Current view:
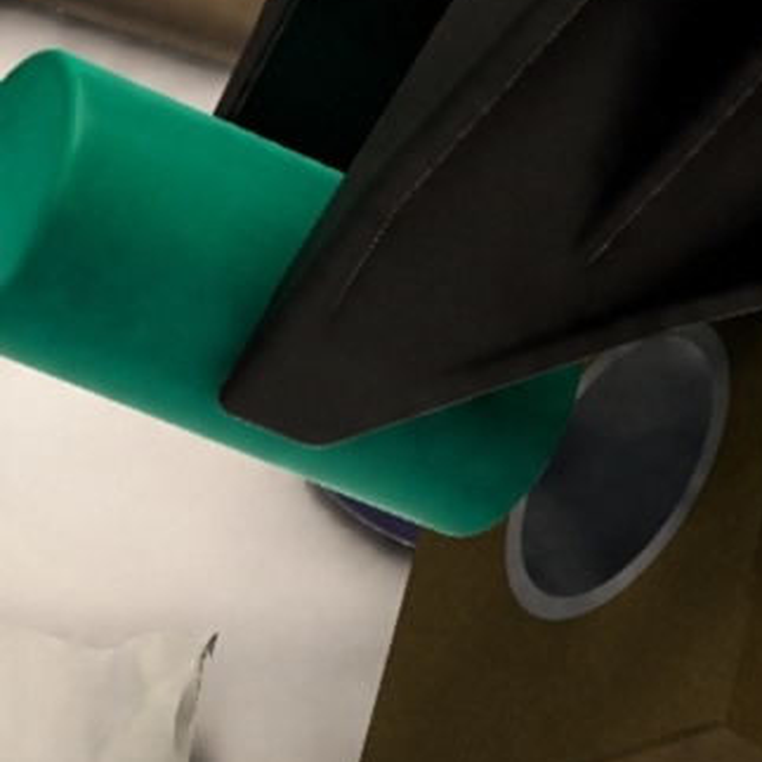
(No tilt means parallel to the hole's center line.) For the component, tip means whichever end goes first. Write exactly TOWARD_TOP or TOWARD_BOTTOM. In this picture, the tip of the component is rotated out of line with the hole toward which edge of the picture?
TOWARD_TOP
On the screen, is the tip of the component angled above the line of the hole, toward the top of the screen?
Yes
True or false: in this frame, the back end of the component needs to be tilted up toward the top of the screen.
True
